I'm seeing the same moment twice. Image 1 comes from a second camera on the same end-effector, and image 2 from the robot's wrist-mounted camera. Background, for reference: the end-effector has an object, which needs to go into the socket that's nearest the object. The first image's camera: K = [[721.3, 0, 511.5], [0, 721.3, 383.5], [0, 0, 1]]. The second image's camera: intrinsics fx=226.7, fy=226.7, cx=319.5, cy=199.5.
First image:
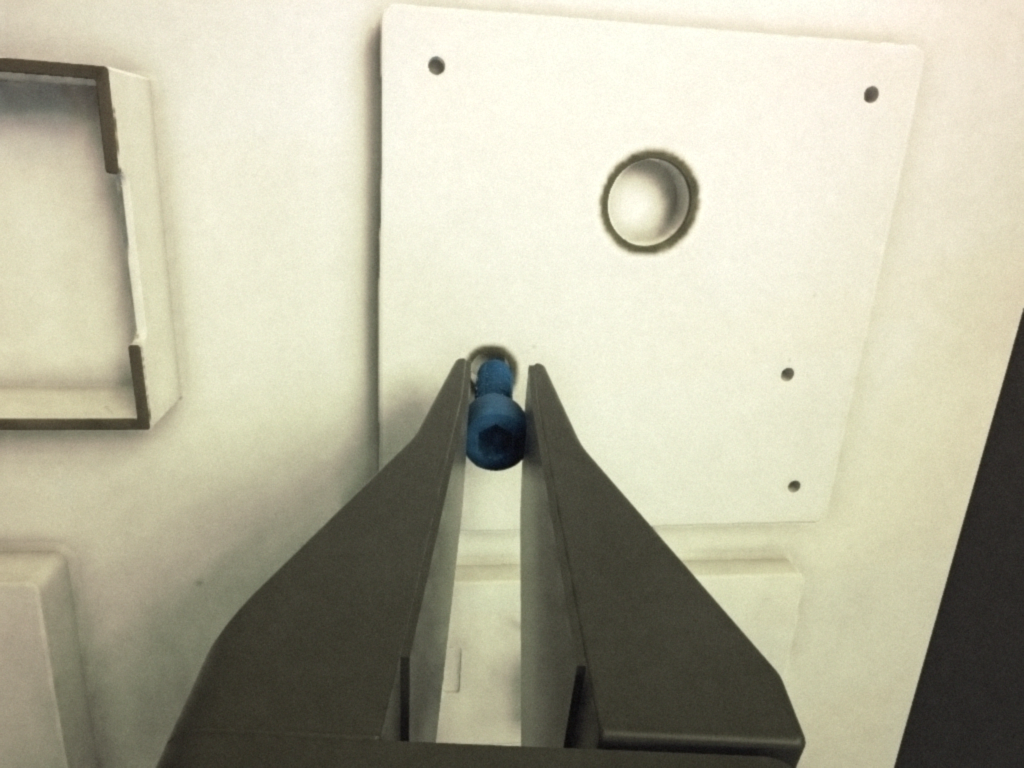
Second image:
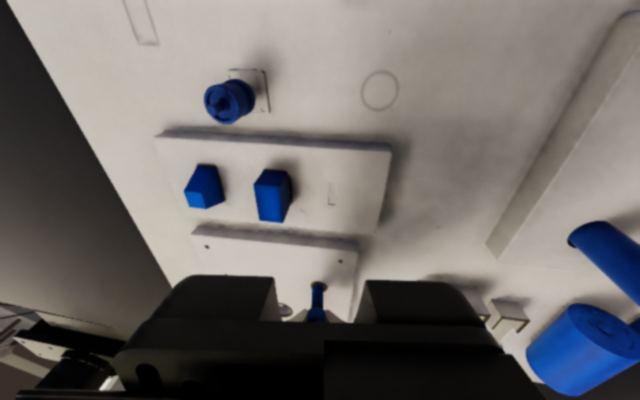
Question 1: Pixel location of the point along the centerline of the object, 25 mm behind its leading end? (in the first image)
(495, 435)
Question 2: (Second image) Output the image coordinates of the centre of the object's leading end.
(317, 288)
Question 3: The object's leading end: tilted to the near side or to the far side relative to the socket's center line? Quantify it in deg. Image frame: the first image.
Near side, 6.2 degrees
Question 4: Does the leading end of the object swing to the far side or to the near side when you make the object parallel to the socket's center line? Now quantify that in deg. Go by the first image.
Far side, 6.2 degrees
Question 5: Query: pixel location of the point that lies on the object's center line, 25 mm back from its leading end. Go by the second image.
(316, 320)
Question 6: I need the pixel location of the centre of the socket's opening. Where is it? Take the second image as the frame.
(319, 286)
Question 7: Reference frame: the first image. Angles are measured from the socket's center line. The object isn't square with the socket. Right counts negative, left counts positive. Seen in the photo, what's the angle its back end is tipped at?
8.8°
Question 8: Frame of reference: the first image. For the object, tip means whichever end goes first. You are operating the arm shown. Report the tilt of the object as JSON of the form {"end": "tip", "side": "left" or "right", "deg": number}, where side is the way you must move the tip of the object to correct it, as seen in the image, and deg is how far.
{"end": "tip", "side": "left", "deg": 8.8}
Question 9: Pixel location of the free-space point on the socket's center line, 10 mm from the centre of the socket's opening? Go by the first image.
(496, 387)
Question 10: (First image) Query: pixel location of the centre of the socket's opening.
(490, 372)
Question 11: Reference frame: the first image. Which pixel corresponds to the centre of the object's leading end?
(494, 376)
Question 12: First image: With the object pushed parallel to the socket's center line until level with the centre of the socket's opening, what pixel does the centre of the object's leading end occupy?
(494, 373)
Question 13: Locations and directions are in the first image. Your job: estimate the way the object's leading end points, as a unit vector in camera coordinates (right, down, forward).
[-0.02, -0.46, 0.89]
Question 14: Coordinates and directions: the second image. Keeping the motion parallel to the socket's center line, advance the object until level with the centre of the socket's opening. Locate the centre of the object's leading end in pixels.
(318, 286)
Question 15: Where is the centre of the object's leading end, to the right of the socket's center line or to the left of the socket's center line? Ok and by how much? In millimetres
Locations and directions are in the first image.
Right, 0.6 mm
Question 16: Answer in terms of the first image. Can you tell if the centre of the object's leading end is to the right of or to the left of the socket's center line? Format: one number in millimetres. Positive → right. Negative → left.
0.6
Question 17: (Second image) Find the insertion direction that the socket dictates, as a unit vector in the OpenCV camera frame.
[0.13, -0.56, 0.82]
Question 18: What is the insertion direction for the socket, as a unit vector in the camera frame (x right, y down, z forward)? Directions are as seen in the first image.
[-0.14, -0.32, 0.94]
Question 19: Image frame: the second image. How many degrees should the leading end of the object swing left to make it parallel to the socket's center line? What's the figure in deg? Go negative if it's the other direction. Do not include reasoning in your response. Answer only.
-5.1
